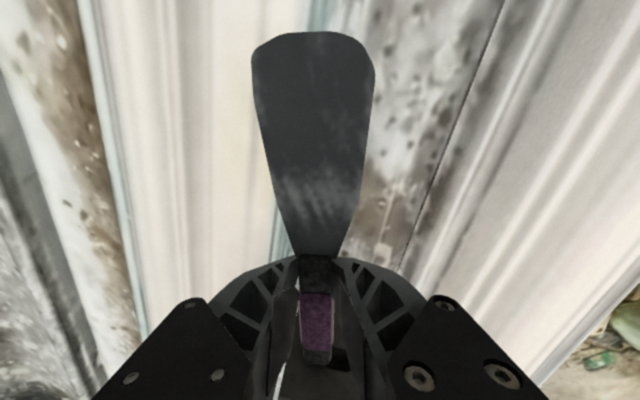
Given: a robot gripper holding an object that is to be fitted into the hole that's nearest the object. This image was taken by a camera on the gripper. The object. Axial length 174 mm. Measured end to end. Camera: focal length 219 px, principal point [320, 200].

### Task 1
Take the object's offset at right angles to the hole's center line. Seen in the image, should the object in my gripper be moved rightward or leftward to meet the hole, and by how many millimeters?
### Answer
Rightward, 13.0 mm
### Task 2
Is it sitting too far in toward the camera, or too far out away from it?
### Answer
Too far in toward the camera
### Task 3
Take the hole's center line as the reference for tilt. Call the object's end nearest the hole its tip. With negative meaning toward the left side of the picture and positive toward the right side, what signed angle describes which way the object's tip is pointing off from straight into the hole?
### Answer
+9°
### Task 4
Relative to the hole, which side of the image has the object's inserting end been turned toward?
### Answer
Right
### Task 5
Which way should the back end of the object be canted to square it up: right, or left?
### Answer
It should be canted right.
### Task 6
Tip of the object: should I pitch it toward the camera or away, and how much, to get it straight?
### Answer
Toward, 3°
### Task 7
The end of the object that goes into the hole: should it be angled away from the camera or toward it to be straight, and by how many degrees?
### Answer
Toward the camera, 3°
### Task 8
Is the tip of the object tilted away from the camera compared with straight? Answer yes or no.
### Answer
yes
